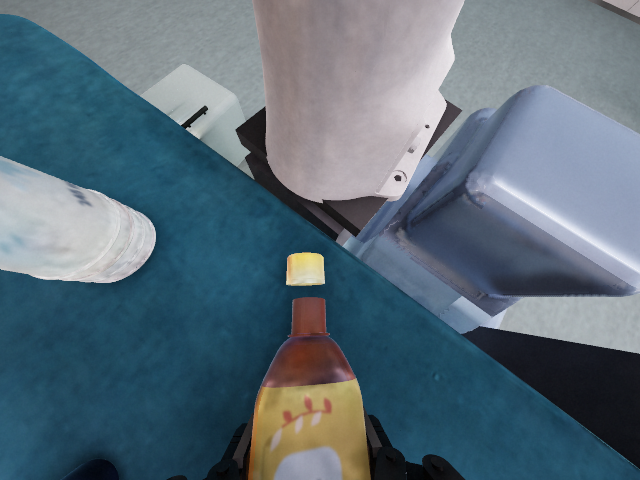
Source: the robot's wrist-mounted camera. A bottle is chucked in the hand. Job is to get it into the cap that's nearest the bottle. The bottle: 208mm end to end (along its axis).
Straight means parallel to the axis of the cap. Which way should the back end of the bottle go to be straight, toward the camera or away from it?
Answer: Away from the camera, by 11°.
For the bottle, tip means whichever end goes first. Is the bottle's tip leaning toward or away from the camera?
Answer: It's leaning away from the camera.
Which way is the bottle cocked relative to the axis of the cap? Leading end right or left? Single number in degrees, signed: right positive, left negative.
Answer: 0
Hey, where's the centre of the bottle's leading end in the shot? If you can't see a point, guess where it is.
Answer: (308, 300)
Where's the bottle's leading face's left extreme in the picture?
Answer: (292, 300)
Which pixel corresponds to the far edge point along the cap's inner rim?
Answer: (305, 285)
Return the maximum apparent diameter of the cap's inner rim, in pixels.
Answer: 32 px
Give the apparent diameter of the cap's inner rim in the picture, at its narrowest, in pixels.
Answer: 2 px
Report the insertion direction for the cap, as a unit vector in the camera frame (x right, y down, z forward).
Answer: [-0.03, -0.96, 0.27]
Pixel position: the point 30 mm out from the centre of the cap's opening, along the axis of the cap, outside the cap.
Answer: (306, 324)
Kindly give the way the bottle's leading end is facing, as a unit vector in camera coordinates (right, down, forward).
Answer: [-0.04, -0.89, 0.45]
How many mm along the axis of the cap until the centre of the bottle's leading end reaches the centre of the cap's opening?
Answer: 12.3 mm
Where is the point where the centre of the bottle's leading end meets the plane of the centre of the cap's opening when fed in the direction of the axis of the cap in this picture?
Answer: (308, 283)
